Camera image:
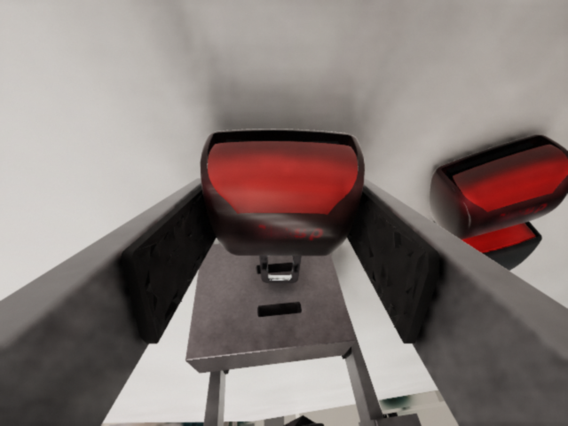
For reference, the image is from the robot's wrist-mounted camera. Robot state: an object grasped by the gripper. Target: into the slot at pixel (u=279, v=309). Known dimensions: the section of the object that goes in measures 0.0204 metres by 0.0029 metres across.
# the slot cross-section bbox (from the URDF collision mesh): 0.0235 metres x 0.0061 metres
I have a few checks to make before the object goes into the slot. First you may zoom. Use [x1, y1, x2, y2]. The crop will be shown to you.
[200, 150, 390, 340]
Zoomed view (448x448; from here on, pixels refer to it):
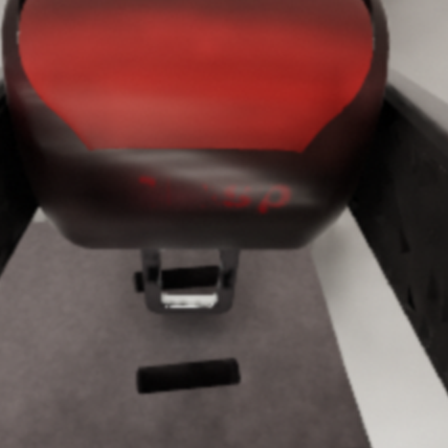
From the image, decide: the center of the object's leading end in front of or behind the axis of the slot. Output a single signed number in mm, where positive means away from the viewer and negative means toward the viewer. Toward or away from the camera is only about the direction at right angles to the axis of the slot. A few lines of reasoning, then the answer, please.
Leading end at [188, 310], slot at [188, 375]
Gap along the axis ≈ 3.2 mm
Pushed straight in, it lands at [188, 316]
Its miss has a component of 59.2 px away from the viewer
Scale that way ≈ 4.08 px/mm
Offset = 59.2 / 4.08 = 14.5 mm
Final answer: 14.5
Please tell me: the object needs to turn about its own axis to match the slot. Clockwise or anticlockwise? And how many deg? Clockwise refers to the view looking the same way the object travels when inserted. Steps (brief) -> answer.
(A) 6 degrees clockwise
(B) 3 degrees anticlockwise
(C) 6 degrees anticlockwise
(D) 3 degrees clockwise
Across its leading end, its midline runs from [151, 309] to [226, 310]
Matched to the slot, that would run from [151, 313] to [226, 306]
So it's rolled about 6° clockwise
Final answer: C
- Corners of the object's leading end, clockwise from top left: [151, 304], [226, 304], [226, 315], [150, 315]
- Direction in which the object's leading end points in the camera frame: [-0.03, 0.68, 0.73]
